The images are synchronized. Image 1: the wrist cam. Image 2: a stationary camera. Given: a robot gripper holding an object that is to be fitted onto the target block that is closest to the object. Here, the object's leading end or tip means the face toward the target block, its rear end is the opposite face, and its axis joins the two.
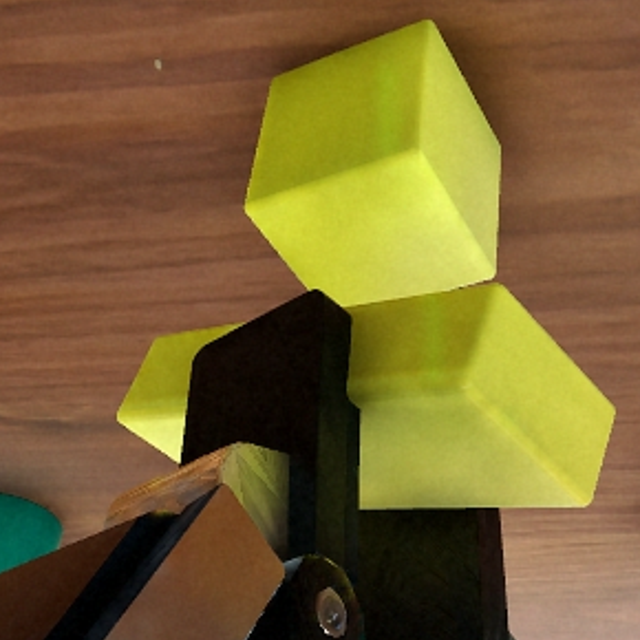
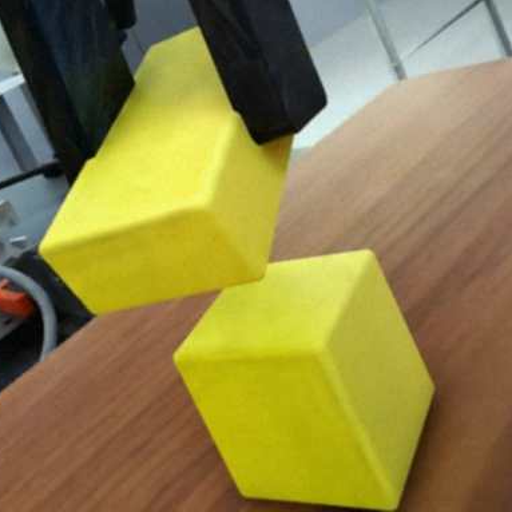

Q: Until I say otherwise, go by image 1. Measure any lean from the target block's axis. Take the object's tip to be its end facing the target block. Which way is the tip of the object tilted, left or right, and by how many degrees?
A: Right, 11 degrees
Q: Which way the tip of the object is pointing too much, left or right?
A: It points too much to the right.
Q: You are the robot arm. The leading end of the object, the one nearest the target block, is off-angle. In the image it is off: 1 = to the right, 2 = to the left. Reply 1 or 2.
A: 1
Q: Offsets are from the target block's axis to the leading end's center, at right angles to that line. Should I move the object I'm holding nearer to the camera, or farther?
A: I should move it farther.
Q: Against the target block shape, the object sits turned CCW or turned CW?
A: CCW
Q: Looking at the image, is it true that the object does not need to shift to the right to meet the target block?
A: Yes
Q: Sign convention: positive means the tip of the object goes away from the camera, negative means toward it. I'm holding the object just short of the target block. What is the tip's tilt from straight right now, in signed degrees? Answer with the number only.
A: -10
